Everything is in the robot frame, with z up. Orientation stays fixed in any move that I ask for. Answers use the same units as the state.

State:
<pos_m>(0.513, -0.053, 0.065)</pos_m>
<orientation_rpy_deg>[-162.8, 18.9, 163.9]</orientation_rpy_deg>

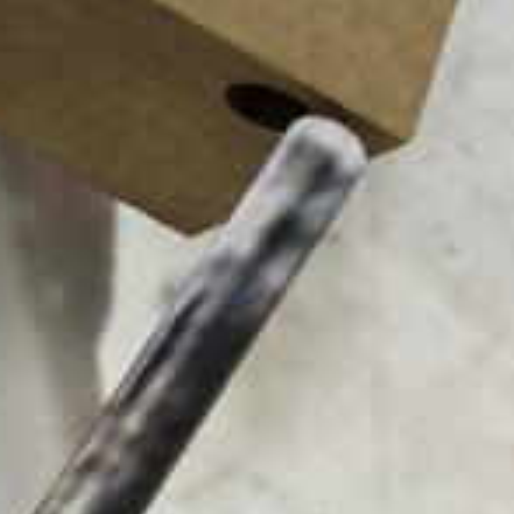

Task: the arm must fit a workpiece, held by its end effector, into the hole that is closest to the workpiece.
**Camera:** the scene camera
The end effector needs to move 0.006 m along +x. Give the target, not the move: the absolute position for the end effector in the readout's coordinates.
(0.519, -0.053, 0.065)
